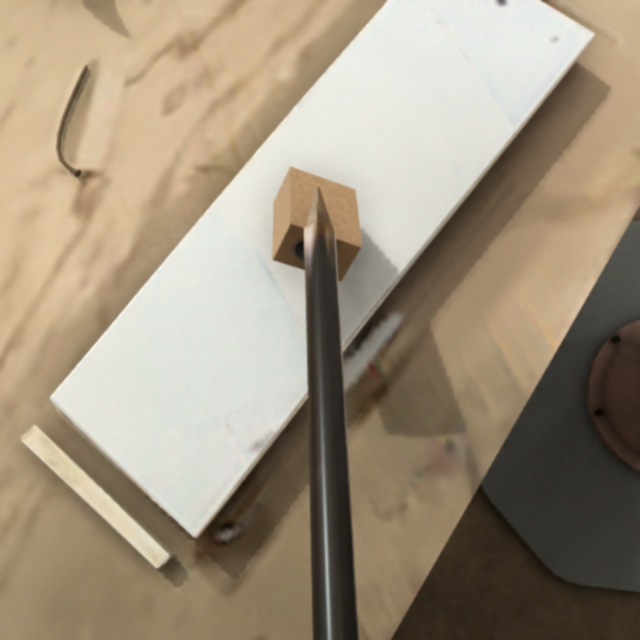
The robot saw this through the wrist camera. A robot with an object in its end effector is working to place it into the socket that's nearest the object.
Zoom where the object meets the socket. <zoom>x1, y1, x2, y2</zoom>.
<zoom>190, 30, 460, 300</zoom>
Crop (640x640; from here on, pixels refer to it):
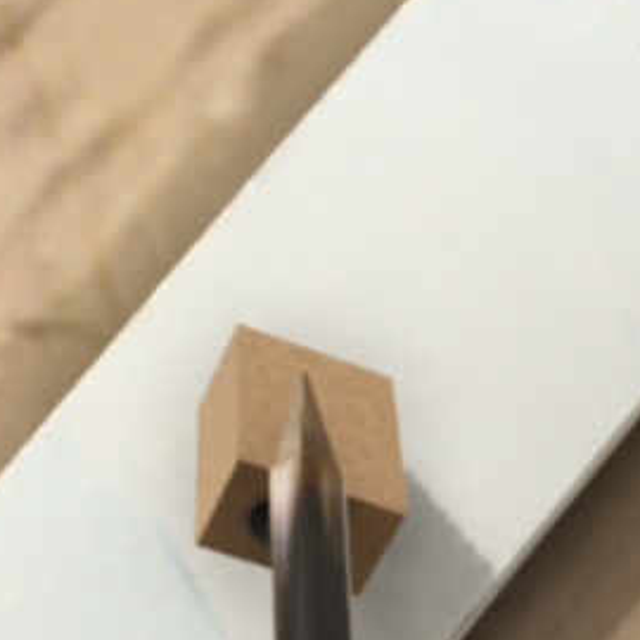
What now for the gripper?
Tilt the object's tail end 10.9° toward the viewer, pivoting on its leading end. Move the object 3.3 mm to the left and 19.7 mm away from the viewer. Then guide it straight in.
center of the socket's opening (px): [280, 522]
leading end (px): [303, 373]
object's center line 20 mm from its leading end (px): [309, 516]
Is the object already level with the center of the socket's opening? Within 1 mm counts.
yes
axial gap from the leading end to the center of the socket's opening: 0.3 mm
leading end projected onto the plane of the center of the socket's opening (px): [303, 372]
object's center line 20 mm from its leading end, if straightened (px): [310, 487]
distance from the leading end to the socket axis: 20.0 mm
